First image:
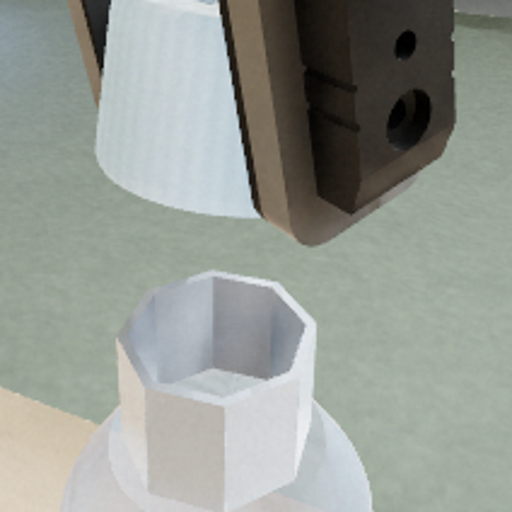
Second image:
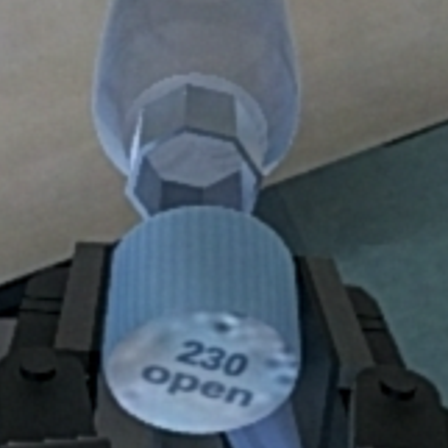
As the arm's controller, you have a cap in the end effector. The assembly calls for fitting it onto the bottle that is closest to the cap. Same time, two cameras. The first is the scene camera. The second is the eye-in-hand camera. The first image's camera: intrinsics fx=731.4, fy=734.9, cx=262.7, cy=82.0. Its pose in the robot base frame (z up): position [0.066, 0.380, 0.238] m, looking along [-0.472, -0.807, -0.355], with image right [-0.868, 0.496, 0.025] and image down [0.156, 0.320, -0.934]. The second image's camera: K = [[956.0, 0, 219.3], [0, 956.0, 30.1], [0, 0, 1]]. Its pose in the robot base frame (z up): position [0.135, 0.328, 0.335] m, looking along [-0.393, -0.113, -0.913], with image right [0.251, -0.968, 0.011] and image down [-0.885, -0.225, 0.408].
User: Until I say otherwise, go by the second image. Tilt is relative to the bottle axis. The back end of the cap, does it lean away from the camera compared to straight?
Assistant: Yes
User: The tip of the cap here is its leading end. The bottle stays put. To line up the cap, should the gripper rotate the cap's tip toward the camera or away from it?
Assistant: Rotate the tip 8° away from the camera.
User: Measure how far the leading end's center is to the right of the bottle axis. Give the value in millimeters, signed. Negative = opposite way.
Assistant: 2
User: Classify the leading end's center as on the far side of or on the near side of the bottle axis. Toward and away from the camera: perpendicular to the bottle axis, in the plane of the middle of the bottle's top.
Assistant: Far side
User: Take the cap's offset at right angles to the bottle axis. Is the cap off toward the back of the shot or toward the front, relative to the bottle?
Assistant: Toward the back
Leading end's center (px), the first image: x=223, y=163
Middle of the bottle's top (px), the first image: x=218, y=329
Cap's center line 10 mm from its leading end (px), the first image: x=232, y=91
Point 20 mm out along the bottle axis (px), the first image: x=218, y=207
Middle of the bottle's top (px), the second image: x=194, y=185
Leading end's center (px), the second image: x=201, y=272
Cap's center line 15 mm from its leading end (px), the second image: x=201, y=338
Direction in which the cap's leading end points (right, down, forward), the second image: [-0.02, -0.54, 0.84]
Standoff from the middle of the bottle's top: 25 mm
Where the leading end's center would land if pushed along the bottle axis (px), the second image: x=202, y=195
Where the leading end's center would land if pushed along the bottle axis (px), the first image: x=222, y=317
